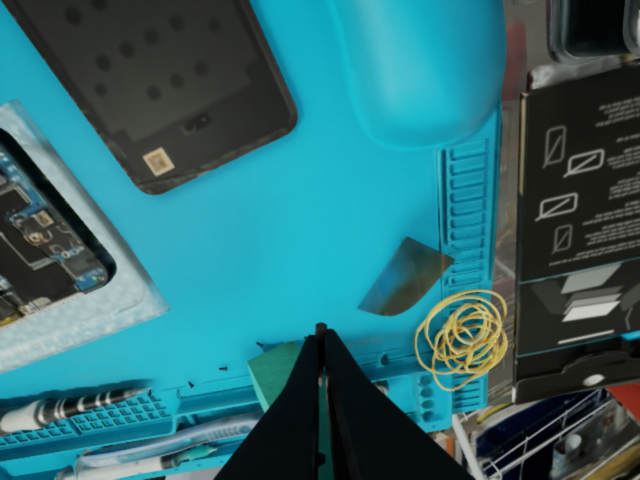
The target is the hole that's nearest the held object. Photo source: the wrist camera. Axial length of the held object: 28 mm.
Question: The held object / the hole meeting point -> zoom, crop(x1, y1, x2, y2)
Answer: crop(190, 280, 390, 480)
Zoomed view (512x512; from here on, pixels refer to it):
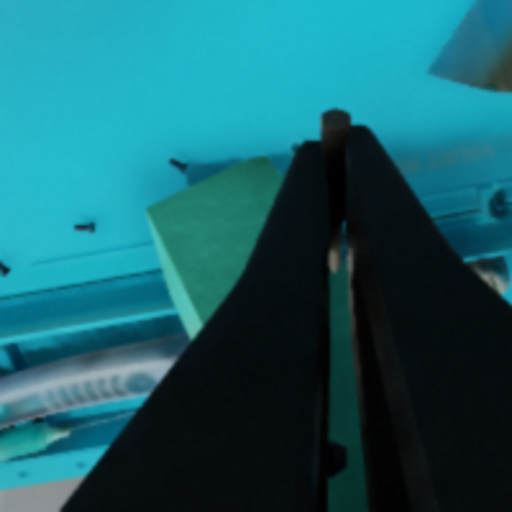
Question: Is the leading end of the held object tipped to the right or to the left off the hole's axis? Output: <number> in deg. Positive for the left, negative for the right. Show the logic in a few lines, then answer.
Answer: Leading end at (334, 270)
20 mm back along its center line: (335, 162)
If it were straight, that would be at (316, 163)
The difference has a component of 18.5 px to the right
At about 7.74 px/mm, that's 18.5 / 7.74 = 2.4 mm
Its tail end leans asin(2.4 / 20) = 7° that way, so its leading end points to the left
Answer: 7
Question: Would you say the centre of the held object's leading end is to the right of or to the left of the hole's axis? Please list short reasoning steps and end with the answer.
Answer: Leading end at (334, 270), hole at (330, 458)
Gap along the axis ≈ 32.9 mm
Pushed straight in, it lands at (358, 416)
Its miss has a component of 34.9 px to the right
Scale that way ≈ 6.54 px/mm
Offset = 34.9 / 6.54 = 5.3 mm
Answer: Right
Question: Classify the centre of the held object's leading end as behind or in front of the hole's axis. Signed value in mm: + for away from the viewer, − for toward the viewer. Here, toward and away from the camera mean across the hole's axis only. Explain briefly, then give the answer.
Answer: Leading end at (334, 270), hole at (330, 458)
Gap along the axis ≈ 32.9 mm
Pushed straight in, it lands at (358, 416)
Its miss has a component of 34.6 px away from the viewer
Scale that way ≈ 6.52 px/mm
Offset = 34.6 / 6.52 = 5.3 mm
Answer: 5.3
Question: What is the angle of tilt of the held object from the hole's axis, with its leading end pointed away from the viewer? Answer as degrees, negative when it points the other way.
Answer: 1
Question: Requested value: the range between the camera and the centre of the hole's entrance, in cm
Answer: 15.4 cm
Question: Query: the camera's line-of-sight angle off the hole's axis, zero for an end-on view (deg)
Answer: 31 degrees
